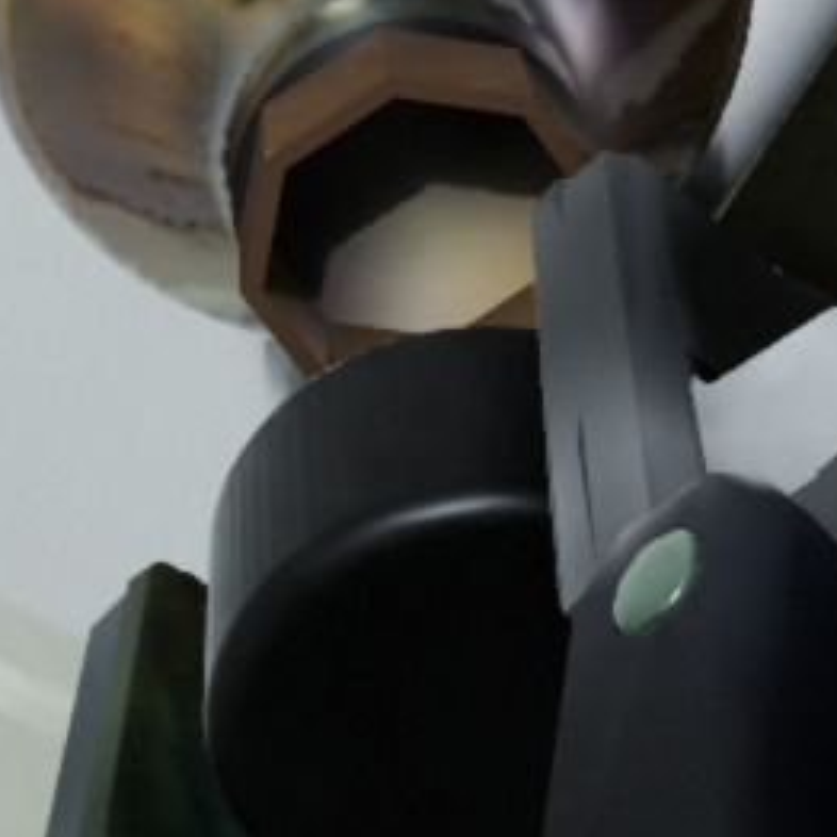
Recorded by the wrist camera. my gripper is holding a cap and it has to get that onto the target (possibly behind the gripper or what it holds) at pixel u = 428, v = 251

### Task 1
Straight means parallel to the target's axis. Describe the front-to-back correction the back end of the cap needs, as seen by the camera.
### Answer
Leaning toward the camera
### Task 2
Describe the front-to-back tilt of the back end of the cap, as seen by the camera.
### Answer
Leaning away from the camera
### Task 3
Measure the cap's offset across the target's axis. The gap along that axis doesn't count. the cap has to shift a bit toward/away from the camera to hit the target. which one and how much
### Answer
toward, 7.6 mm
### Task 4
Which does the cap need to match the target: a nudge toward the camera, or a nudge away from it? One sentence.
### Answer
It needs a nudge toward the camera.
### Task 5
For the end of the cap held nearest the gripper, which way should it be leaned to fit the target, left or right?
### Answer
right
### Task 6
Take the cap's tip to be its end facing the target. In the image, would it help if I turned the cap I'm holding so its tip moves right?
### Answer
No
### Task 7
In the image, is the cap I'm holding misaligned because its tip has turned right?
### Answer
Yes
